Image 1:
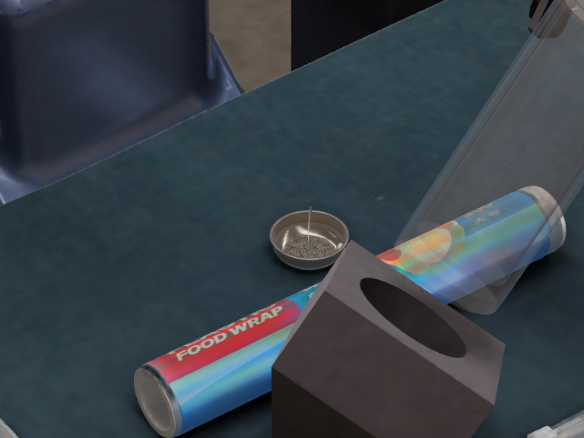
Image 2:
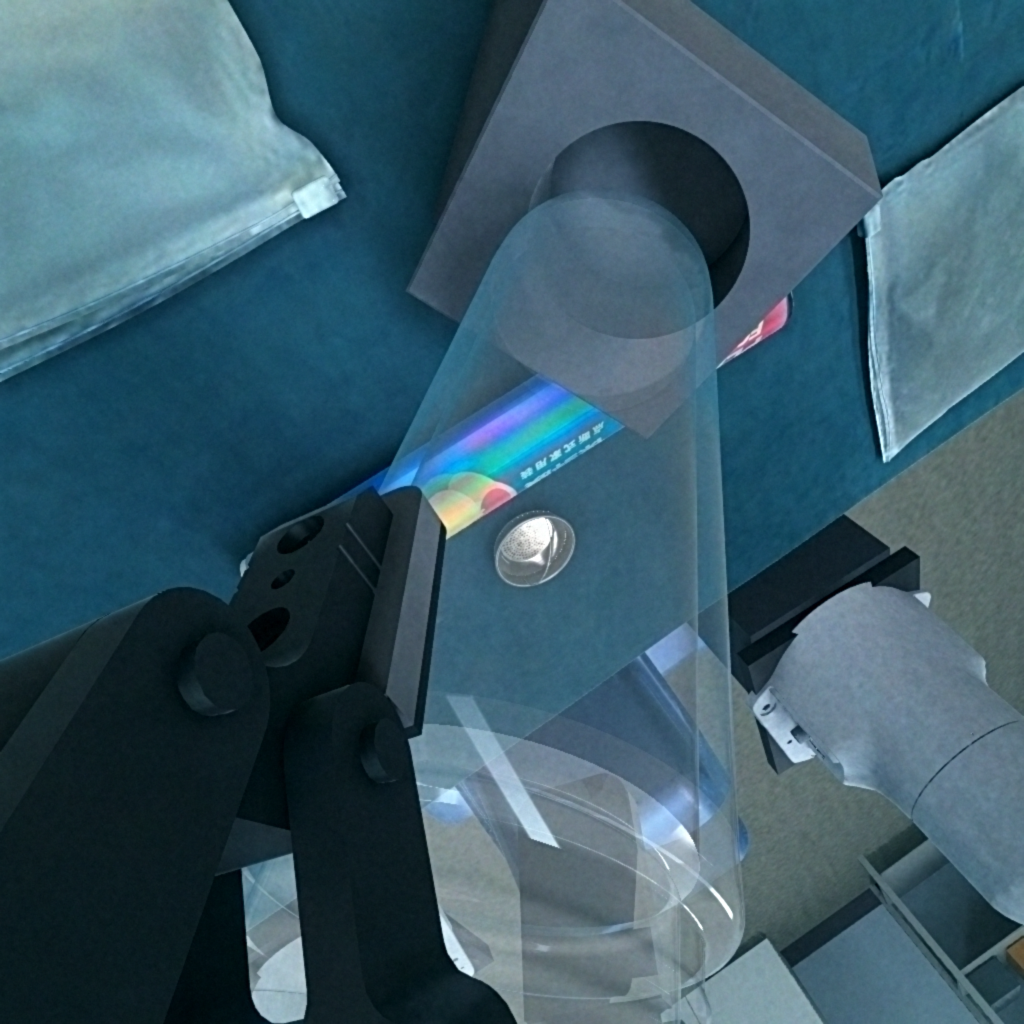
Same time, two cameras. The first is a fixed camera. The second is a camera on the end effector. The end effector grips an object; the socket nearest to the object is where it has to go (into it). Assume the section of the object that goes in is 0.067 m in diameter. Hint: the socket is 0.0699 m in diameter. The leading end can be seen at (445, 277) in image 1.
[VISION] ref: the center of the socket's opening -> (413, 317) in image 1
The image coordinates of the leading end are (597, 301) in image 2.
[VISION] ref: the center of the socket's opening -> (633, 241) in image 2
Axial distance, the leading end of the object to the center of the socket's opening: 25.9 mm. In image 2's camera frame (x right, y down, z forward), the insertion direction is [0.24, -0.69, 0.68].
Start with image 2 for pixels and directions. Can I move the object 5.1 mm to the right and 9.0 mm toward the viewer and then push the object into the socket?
No. Swing the object's tail end 3° to the left and 4° away from the viewer, pivoting on its leading end. Then make that move, and push it straight in.
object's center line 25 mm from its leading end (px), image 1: (469, 241)
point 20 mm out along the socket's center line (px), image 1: (434, 288)
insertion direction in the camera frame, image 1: [-0.54, 0.80, 0.27]
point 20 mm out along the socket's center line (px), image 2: (625, 270)
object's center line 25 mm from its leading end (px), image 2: (588, 342)
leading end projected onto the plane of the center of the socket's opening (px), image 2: (610, 262)
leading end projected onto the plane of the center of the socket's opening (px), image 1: (418, 314)
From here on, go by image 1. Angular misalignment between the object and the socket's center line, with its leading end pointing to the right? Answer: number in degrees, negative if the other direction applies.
1
